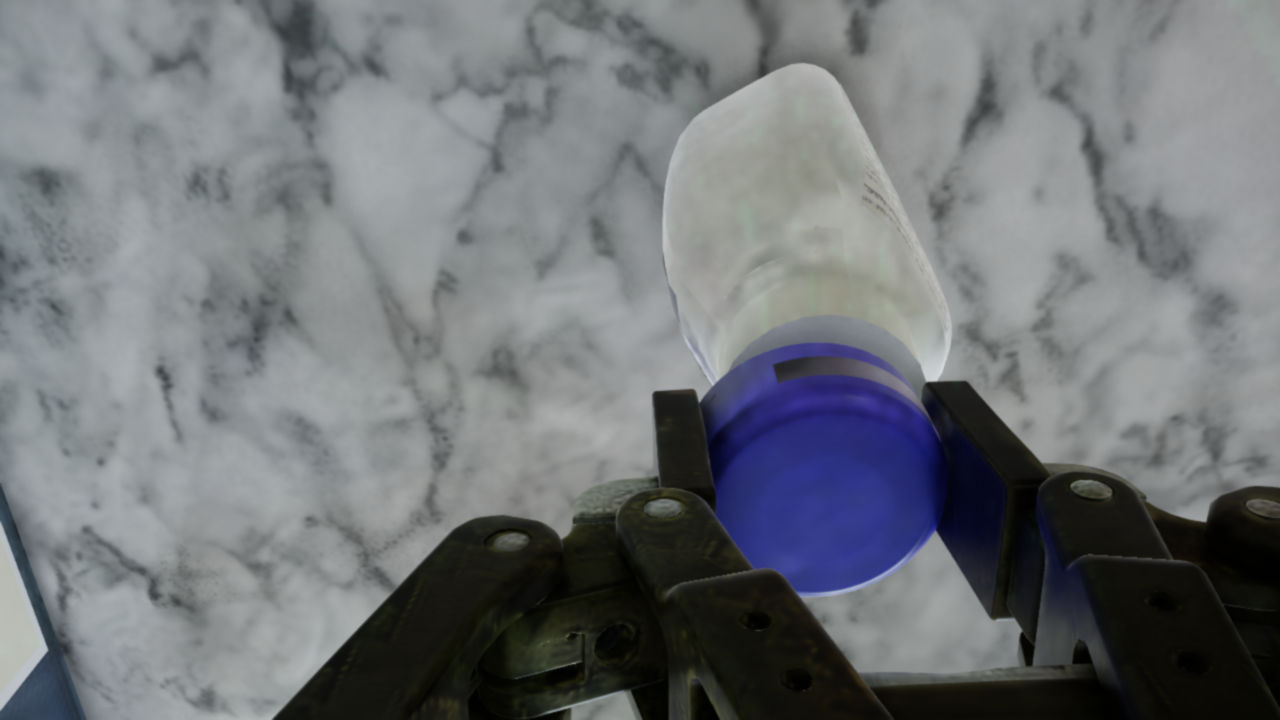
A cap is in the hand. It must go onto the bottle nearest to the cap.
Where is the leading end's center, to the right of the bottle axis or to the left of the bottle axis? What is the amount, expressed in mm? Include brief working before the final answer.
Leading end at (804, 444), bottle at (823, 408)
Gap along the axis ≈ 10.3 mm
Pushed straight on, it lands at (800, 413)
Its miss has a component of 23.0 px to the left
Scale that way ≈ 5.76 px/mm
Offset = 23.0 / 5.76 = 4.0 mm
Answer: 4.0 mm left
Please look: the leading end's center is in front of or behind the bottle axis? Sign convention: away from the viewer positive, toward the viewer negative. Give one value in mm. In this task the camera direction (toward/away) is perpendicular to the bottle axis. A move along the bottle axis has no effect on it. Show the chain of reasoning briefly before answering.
Leading end at (804, 444), bottle at (823, 408)
Gap along the axis ≈ 10.3 mm
Pushed straight on, it lands at (800, 413)
Its miss has a component of 2.4 px away from the viewer
Scale that way ≈ 4.95 px/mm
Offset = 2.4 / 4.95 = 0.5 mm
Answer: +0.5
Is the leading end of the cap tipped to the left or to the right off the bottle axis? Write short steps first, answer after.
Leading end at (804, 444)
10 mm back along its center line: (814, 478)
If it were straight, that would be at (808, 477)
The difference has a component of 6.5 px to the right
At about 6.38 px/mm, that's 6.5 / 6.38 = 1.0 mm
Its tail end leans asin(1.0 / 10) = 6° that way, so its leading end points to the left
Answer: Left
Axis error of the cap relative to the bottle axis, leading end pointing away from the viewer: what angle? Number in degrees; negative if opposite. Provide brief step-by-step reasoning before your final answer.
If it were straight, the cap would be seen about 32° from end-on
It's seen about 35° from end-on
Its tail end leans 35 - 32 = 3° away from the viewer, so its leading end points toward the viewer
Answer: -3
